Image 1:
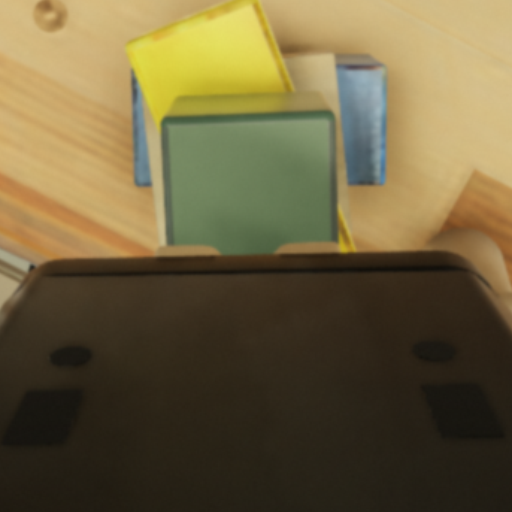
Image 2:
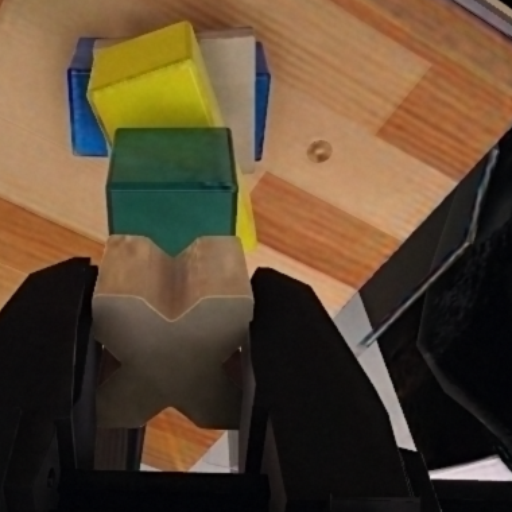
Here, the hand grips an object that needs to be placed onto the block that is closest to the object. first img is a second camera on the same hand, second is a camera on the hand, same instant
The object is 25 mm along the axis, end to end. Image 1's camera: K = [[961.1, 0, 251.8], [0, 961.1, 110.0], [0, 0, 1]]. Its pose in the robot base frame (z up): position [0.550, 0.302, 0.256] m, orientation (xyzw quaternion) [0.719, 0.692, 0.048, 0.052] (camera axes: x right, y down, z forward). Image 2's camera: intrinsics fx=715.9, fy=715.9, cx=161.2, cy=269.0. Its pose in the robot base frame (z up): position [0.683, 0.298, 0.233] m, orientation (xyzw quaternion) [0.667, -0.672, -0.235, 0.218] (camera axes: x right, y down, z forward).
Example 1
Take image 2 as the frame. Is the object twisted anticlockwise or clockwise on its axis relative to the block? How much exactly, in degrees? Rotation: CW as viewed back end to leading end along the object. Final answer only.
1 degree clockwise

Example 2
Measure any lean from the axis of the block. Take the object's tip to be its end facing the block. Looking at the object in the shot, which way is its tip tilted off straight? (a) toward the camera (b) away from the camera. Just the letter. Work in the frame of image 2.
b

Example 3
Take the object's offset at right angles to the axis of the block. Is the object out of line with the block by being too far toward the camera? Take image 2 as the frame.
Yes

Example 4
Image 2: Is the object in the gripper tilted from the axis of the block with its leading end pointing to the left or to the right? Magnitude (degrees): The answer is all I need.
0 degrees
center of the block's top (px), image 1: (250, 199)
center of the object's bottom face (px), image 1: (249, 321)
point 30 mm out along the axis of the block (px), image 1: (249, 249)
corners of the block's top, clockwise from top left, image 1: (158, 117), (336, 111), (340, 278), (167, 285)
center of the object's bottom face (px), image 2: (172, 295)
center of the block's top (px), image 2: (172, 240)
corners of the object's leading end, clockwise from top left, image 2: (105, 232), (241, 235), (234, 353), (108, 350)
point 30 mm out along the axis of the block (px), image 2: (170, 327)
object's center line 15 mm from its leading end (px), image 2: (171, 334)
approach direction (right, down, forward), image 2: [0.02, -0.61, 0.79]
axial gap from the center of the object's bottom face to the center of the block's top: 31.8 mm
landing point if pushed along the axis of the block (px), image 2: (173, 204)
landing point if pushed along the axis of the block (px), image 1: (250, 254)

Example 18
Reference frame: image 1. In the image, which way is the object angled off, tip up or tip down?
Tip up

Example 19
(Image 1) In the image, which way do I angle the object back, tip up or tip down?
Tip down
